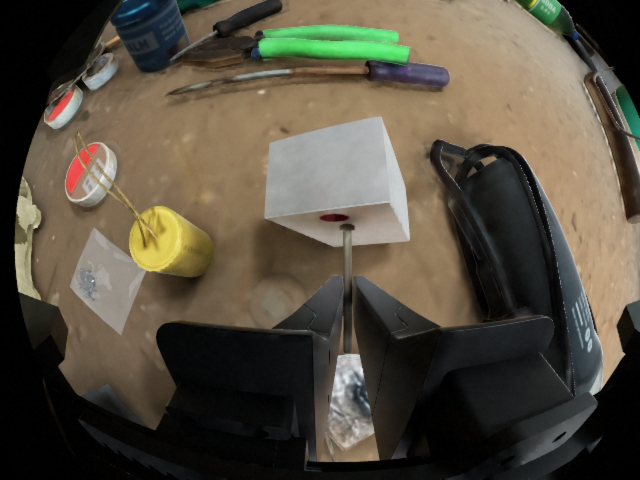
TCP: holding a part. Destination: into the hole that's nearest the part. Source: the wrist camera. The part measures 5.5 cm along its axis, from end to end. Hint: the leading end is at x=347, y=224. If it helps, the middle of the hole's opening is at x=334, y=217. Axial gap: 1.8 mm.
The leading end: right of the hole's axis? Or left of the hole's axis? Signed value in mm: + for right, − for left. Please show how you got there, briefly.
Leading end at x=347, y=224, hole at x=334, y=217
Gap along the axis ≈ 1.8 mm
Pushed straight in, it lands at x=346, y=220
Its miss has a component of 12.2 px right
Scale that way ≈ 2.34 px/mm
Offset = 12.2 / 2.34 = 5.2 mm
So: 5.2

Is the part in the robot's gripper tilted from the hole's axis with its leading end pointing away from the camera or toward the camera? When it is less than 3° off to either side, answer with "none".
none

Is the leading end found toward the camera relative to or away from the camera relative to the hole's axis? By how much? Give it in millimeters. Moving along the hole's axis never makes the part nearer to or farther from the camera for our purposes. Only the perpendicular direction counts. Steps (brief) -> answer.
Leading end at x=347, y=224, hole at x=334, y=217
Gap along the axis ≈ 1.8 mm
Pushed straight in, it lands at x=346, y=220
Its miss has a component of 2.8 px away from the camera
Scale that way ≈ 0.62 px/mm
Offset = 2.8 / 0.62 = 4.5 mm
So: Away, 4.5 mm

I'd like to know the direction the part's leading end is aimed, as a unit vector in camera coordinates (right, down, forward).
[0.00, -0.98, 0.18]
